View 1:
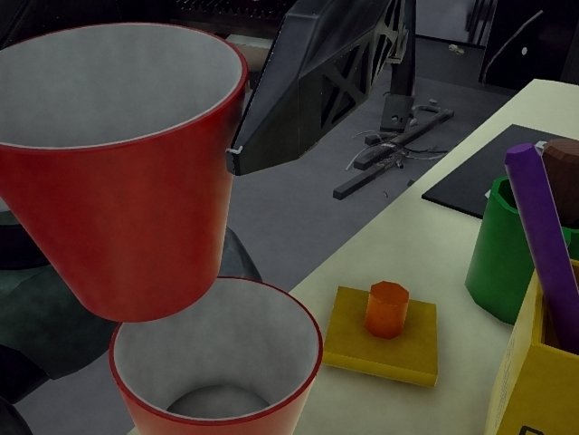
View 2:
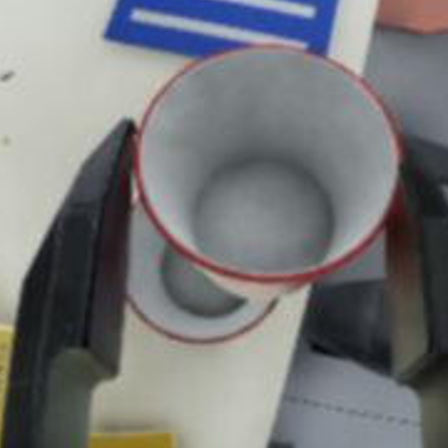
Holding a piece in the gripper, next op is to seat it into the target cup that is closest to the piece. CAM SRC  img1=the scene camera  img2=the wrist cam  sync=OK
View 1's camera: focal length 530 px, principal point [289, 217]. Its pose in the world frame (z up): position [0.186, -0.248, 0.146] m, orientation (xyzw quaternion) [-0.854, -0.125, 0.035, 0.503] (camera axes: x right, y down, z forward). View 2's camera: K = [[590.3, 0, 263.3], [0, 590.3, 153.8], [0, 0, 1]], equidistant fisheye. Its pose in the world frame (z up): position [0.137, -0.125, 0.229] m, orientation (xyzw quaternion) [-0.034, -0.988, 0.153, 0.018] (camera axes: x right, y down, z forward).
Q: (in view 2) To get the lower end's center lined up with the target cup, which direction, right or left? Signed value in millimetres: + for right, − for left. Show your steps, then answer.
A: Lower end at [261, 238], target cup at [202, 255]
Gap along the axis ≈ 18.5 mm
Pushed straight in, it lands at [260, 248]
Its miss has a component of 58.5 px right
Scale that way ≈ 3.29 px/mm
Offset = 58.5 / 3.29 = 17.8 mm
Final answer: -17.8
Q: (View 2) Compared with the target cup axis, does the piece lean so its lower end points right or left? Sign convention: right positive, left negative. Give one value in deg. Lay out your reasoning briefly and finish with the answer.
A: Lower end at [261, 238]
50 mm back along its center line: [269, 150]
If it were straight, that would be at [267, 195]
The difference has a component of 1.9 px right
At about 5.15 px/mm, that's 1.9 / 5.15 = 0.4 mm
Its tail end leans asin(0.4 / 50) = 0° that way
Final answer: 0
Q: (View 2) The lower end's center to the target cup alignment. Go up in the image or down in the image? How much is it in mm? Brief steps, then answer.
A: Lower end at [261, 238], target cup at [202, 255]
Gap along the axis ≈ 18.5 mm
Pushed straight in, it lands at [260, 248]
Its miss has a component of 7.2 px up in the image
Scale that way ≈ 3.25 px/mm
Offset = 7.2 / 3.25 = 2.2 mm
Final answer: down, 2.2 mm
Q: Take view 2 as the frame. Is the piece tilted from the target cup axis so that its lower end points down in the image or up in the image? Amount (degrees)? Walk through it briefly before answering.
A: Lower end at [261, 238]
50 mm back along its center line: [269, 150]
If it were straight, that would be at [267, 195]
The difference has a component of 46.8 px up in the image
At about 4.96 px/mm, that's 46.8 / 4.96 = 9.4 mm
Its tail end leans asin(9.4 / 50) = 11° that way, so its lower end points down in the image
Final answer: down, 11 degrees
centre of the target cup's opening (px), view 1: [218, 337]
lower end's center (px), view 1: [148, 266]
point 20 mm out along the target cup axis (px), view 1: [218, 274]
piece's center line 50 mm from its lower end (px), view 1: [102, 73]
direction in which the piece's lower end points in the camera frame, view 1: [0.00, 0.77, 0.64]
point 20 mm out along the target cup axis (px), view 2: [196, 245]
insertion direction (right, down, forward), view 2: [-0.03, 0.30, 0.95]
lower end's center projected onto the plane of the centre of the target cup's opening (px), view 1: [153, 324]
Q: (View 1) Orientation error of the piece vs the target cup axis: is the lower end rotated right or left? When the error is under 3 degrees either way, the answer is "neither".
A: right
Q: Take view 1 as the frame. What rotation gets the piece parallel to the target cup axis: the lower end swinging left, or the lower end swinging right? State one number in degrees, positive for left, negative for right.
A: 6
